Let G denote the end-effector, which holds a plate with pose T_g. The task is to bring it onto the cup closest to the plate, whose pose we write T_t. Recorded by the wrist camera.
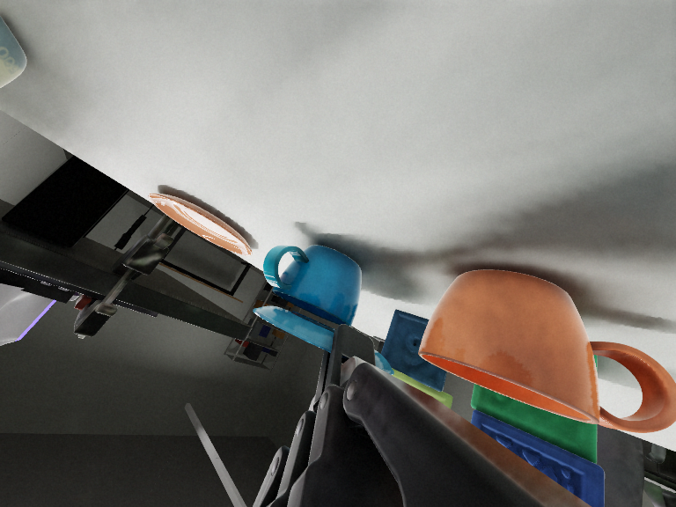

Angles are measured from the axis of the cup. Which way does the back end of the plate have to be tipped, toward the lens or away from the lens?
Toward the lens
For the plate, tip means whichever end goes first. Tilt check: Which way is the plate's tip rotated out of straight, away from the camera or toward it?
The tip is rotated 4° toward the camera.
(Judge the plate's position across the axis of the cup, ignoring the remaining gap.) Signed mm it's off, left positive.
-15.0 mm
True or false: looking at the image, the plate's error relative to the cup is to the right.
True
